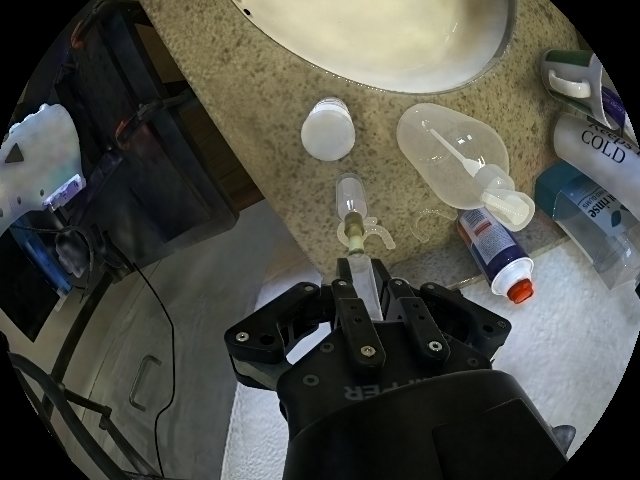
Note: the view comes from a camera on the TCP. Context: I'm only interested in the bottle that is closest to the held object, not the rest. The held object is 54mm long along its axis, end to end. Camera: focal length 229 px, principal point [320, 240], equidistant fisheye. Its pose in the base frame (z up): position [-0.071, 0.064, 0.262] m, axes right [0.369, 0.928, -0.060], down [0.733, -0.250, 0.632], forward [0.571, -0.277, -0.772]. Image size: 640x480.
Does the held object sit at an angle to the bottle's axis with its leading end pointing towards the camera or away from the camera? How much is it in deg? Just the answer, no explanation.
Away, 1°

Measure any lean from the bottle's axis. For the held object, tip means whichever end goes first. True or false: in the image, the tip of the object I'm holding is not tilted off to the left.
False

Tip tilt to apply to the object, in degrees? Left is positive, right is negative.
-4°

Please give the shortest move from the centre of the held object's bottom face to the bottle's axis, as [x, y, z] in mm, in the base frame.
[1.9, 0.0, 0.0]

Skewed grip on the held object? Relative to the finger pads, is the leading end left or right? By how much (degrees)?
Left, 1°

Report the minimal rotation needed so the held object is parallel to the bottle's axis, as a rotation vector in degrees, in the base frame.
[4, 0, 0]

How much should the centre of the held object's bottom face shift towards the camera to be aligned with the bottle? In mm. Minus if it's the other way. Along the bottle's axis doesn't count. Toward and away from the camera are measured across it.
-1.9

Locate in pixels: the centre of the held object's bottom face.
[357, 263]

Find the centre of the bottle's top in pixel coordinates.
[356, 253]

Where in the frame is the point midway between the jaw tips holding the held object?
[357, 270]

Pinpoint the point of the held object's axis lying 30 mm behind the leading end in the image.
[362, 295]

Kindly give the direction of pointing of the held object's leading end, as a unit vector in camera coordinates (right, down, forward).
[0.00, -0.61, 0.79]

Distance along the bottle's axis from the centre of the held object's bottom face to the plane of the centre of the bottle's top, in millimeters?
13.3 mm

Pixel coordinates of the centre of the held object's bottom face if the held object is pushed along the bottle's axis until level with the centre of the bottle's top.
[356, 251]

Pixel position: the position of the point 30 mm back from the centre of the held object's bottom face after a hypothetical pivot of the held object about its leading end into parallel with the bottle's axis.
[359, 295]
